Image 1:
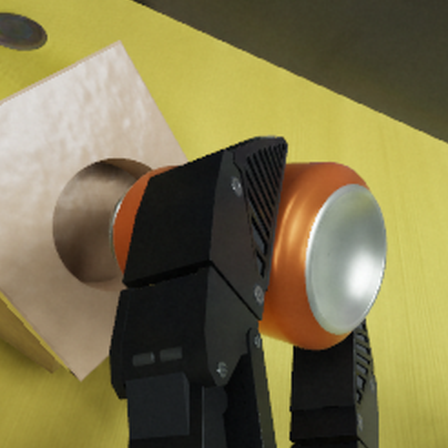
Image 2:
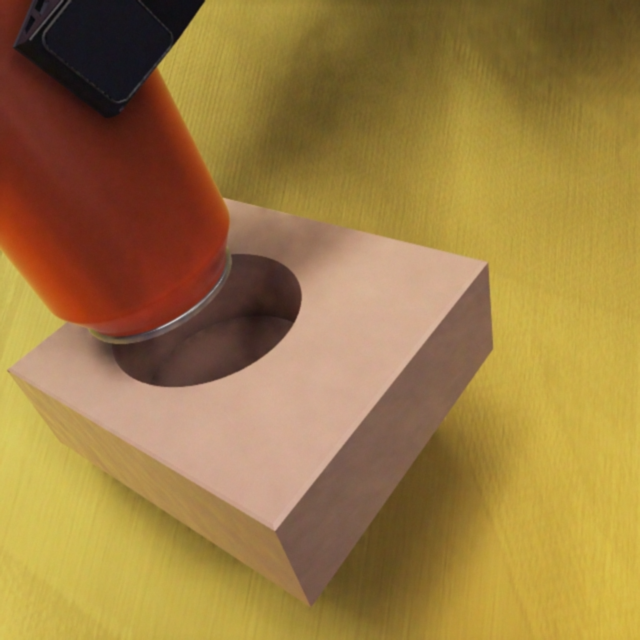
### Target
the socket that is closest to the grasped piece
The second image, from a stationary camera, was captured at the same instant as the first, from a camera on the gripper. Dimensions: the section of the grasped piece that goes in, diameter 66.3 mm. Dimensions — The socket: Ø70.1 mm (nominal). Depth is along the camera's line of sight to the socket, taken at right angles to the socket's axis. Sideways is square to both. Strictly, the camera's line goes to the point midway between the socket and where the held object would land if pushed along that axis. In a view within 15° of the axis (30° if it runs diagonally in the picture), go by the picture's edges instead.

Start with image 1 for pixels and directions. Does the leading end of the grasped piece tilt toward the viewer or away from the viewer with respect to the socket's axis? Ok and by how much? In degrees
7° toward
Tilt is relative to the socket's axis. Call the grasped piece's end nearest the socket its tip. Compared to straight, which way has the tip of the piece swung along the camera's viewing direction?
Toward the camera
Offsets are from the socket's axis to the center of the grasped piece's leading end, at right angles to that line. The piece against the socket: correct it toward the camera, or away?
toward the camera
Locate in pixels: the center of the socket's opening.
(122, 225)
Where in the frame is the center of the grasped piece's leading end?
(156, 231)
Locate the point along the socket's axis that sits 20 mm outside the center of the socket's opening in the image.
(139, 227)
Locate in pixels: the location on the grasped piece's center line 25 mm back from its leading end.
(186, 235)
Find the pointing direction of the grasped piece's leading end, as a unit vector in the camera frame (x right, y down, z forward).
[-0.72, -0.08, 0.68]
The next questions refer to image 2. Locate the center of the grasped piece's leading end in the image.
(159, 287)
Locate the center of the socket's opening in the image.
(206, 313)
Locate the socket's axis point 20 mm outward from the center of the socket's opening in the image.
(187, 270)
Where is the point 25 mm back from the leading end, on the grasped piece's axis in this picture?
(122, 229)
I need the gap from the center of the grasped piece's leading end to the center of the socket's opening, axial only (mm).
15.9
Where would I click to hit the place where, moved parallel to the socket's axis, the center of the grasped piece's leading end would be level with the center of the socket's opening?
(175, 321)
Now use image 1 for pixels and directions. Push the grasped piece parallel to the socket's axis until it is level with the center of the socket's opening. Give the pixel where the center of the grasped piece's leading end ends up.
(142, 229)
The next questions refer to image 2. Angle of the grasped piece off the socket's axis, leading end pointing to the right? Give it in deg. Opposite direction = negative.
6
